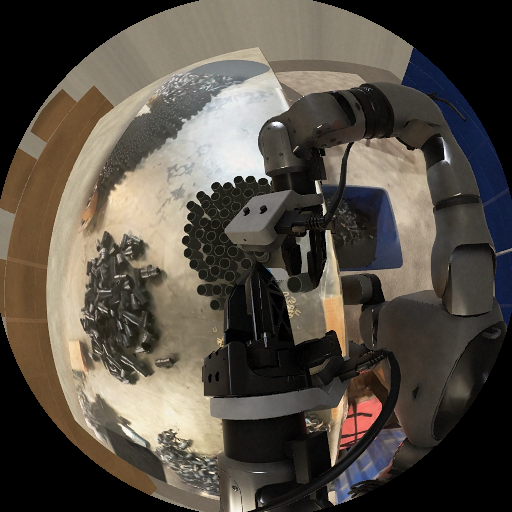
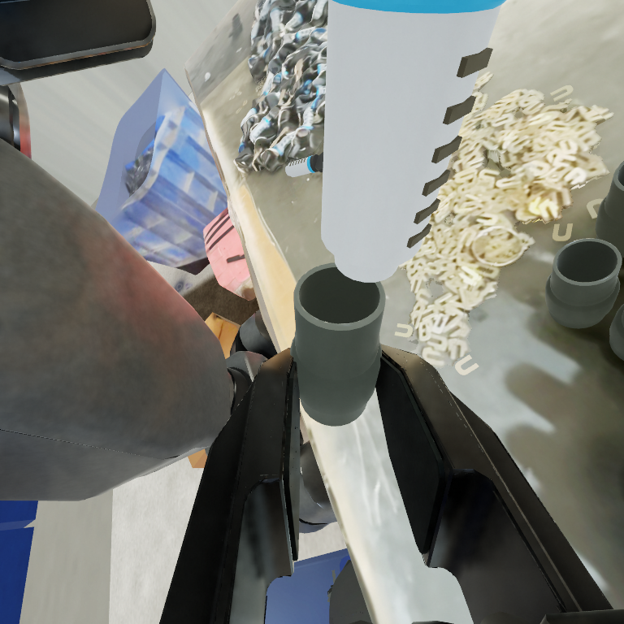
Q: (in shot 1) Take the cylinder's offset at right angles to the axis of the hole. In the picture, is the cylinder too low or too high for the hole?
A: It's too high in the picture.
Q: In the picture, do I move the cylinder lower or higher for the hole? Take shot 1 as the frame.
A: Move it lower in the picture.
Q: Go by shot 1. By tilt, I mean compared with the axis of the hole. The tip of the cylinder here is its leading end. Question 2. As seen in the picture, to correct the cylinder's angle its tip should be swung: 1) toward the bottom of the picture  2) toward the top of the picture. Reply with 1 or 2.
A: 2
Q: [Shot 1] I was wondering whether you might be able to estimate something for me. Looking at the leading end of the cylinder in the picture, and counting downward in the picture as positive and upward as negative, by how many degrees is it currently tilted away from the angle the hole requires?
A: +3°
